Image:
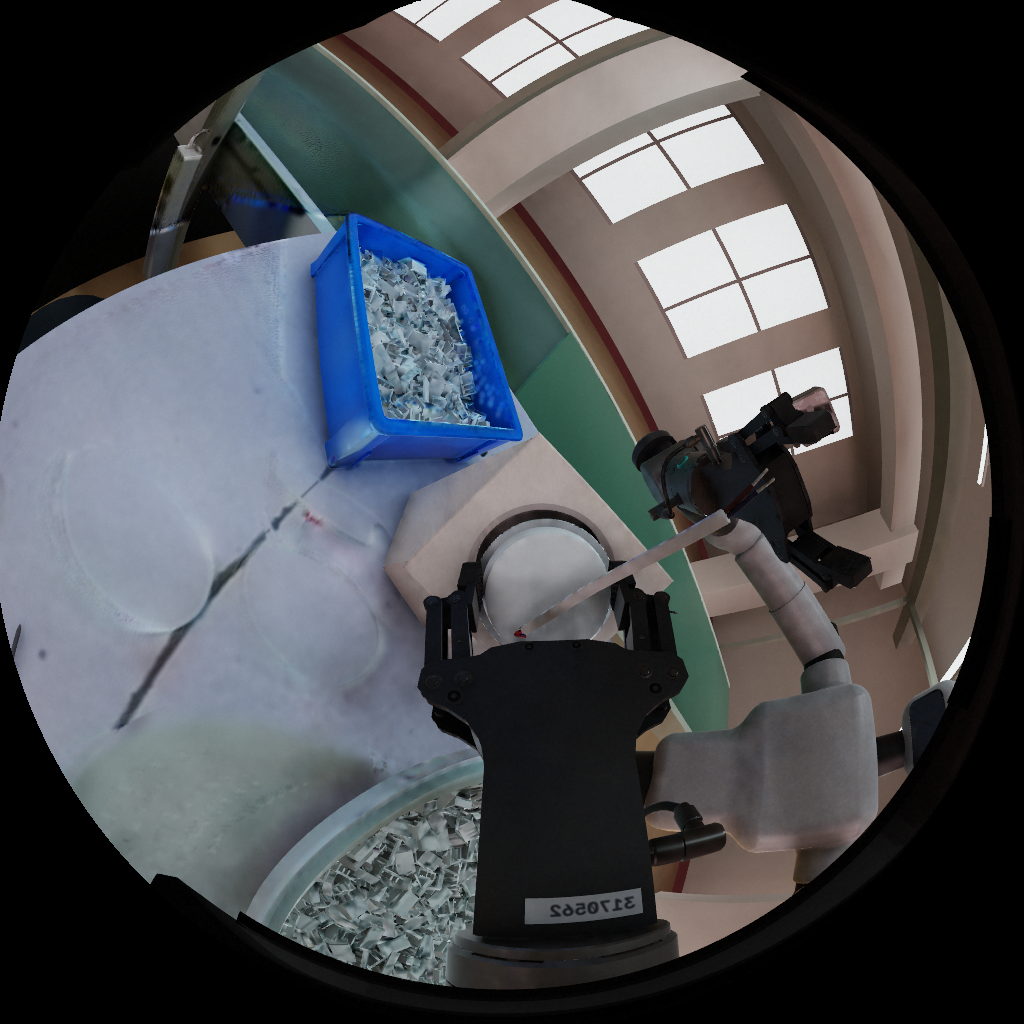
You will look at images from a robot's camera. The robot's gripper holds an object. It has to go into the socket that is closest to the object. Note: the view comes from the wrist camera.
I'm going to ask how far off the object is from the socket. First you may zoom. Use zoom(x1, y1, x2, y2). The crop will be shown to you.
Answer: zoom(310, 380, 770, 840)
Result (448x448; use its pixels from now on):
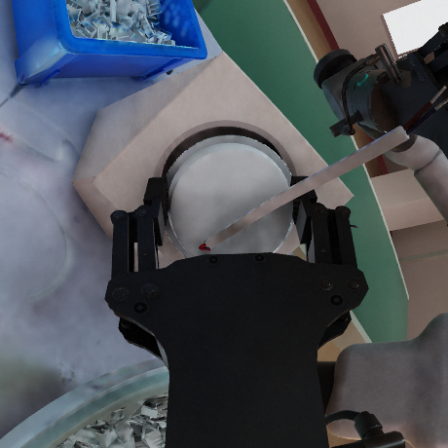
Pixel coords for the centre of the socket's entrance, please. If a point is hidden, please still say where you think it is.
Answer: (225, 194)
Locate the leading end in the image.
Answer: (229, 204)
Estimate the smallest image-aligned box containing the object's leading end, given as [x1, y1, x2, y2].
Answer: [159, 135, 296, 270]
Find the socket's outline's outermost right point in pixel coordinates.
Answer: (292, 185)
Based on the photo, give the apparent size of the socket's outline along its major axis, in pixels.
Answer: 135 px
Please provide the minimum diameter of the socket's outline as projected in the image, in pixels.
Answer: 128 px
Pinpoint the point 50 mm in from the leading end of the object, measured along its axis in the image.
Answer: (239, 222)
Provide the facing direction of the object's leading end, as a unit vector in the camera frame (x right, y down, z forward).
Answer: [0.01, 0.08, 1.00]
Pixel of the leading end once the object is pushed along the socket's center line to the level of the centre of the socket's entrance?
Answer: (228, 199)
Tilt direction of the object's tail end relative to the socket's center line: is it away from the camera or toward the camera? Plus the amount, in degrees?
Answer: Toward, 10°
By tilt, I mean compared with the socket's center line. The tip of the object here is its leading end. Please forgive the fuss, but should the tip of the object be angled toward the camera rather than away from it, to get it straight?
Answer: Yes
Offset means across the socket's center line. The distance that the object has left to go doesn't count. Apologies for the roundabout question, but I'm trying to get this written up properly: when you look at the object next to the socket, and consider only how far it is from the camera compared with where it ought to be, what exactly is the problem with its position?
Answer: It's too far from the camera
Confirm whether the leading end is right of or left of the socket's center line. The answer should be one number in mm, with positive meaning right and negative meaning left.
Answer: +1.5
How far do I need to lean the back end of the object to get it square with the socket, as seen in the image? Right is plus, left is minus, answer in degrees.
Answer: -3°
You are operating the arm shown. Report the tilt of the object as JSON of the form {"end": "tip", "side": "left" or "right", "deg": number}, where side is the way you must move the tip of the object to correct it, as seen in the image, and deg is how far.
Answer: {"end": "tip", "side": "right", "deg": 3}
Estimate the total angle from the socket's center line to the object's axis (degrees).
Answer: 11°
